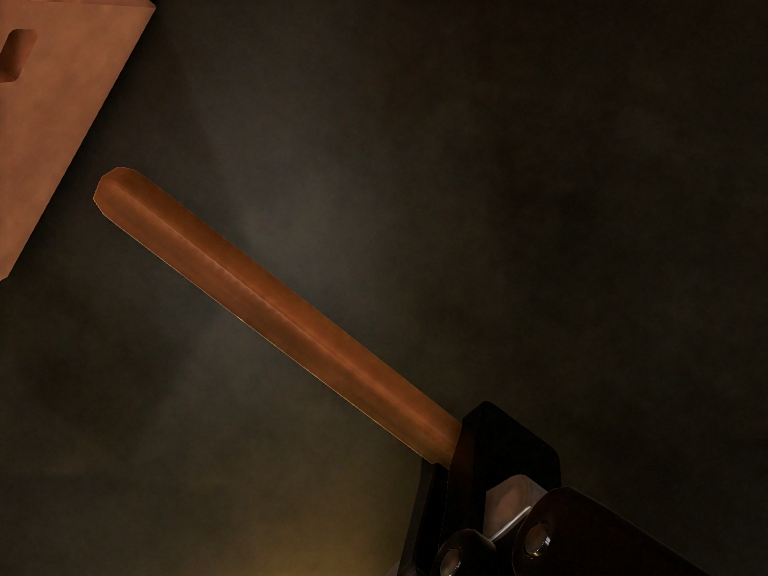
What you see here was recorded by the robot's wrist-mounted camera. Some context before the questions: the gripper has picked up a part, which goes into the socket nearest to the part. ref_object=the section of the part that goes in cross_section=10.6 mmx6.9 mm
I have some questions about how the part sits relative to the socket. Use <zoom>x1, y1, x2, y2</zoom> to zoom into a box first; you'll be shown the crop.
<zoom>0, 10, 340, 350</zoom>
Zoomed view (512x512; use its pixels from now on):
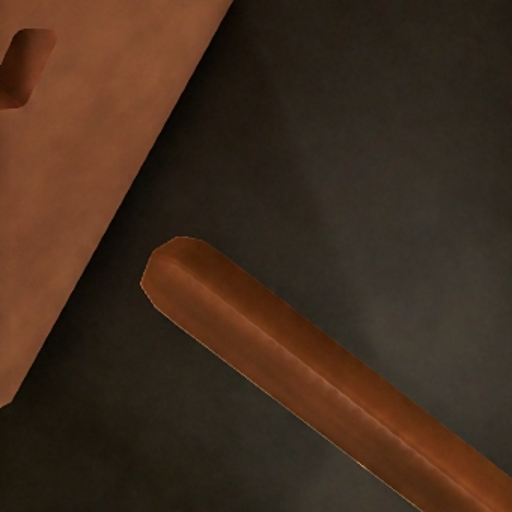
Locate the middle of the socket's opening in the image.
(21, 70)
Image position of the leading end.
(158, 258)
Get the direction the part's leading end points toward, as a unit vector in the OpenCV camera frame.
[-0.78, -0.61, -0.13]
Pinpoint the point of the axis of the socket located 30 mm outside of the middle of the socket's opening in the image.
(227, 230)
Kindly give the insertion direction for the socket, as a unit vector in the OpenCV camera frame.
[-0.78, -0.62, -0.13]
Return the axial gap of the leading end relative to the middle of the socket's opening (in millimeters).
24.0
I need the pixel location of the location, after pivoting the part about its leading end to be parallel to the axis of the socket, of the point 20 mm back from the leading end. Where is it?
(284, 354)
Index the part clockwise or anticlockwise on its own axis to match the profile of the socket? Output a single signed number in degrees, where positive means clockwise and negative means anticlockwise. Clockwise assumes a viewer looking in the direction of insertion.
16
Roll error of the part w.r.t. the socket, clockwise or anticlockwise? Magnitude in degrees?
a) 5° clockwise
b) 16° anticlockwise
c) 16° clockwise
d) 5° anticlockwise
b
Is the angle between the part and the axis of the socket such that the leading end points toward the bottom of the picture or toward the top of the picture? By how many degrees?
0°
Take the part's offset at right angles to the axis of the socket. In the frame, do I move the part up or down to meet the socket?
up
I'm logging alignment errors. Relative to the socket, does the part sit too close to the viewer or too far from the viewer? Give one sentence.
It sits too far from the viewer.
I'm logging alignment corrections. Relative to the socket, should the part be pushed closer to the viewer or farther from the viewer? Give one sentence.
It should be pushed closer to the viewer.
